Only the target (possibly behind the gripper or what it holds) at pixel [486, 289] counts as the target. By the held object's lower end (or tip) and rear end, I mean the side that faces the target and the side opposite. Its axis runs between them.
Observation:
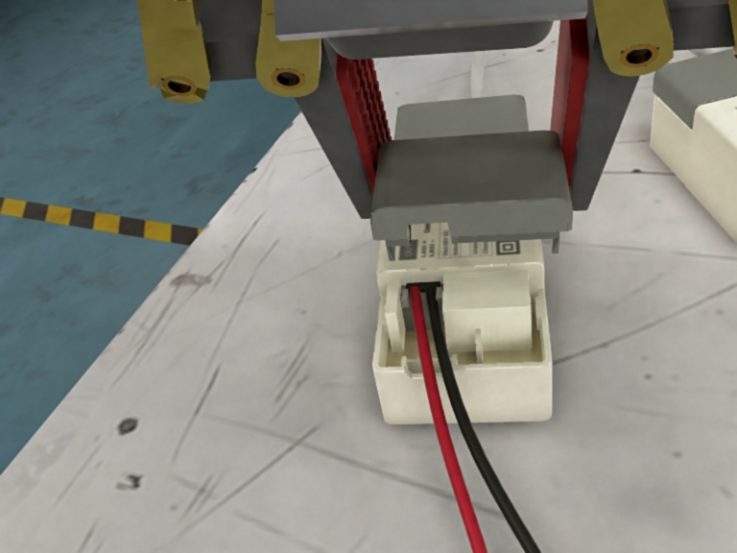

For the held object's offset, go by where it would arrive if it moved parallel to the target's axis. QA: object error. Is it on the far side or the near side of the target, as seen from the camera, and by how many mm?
Far side, 3.3 mm

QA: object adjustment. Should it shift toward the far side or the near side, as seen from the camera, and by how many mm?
Near side, 3.3 mm

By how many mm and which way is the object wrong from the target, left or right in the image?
2.0 mm left

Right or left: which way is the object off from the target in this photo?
It's off to the left.

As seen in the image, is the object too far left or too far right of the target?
Too far left
